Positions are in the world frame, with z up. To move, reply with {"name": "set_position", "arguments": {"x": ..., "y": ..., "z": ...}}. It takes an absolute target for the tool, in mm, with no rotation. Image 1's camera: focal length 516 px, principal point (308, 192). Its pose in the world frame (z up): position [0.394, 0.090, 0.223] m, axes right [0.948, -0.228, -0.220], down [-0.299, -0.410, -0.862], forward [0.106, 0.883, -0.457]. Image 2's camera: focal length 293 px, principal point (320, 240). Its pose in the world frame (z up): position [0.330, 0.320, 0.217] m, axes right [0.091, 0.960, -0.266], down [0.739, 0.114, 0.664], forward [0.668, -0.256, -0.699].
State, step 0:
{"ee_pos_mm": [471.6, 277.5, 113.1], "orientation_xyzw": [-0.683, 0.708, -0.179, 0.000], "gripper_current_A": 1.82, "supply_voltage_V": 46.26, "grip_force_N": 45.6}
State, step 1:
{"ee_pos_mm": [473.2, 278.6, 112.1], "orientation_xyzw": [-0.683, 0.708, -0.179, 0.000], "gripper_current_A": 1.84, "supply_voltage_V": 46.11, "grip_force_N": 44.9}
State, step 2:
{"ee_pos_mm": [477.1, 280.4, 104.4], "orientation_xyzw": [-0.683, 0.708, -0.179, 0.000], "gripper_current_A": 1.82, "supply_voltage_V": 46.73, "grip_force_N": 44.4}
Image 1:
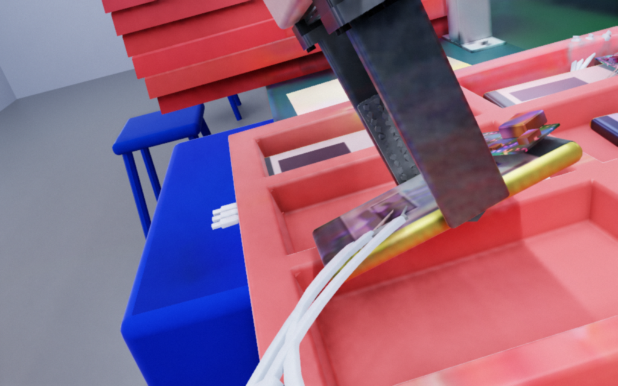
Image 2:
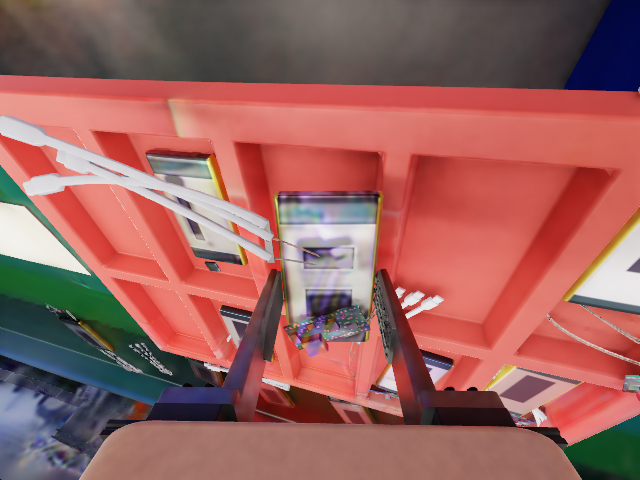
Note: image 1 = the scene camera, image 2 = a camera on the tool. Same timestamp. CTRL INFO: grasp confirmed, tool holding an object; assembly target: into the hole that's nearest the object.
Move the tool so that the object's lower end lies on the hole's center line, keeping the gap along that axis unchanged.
{"name": "set_position", "arguments": {"x": 489.1, "y": 261.0, "z": 104.4}}
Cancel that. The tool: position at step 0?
[471.6, 277.5, 113.1]
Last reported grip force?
44.4 N
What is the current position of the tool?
[477.1, 280.4, 104.4]
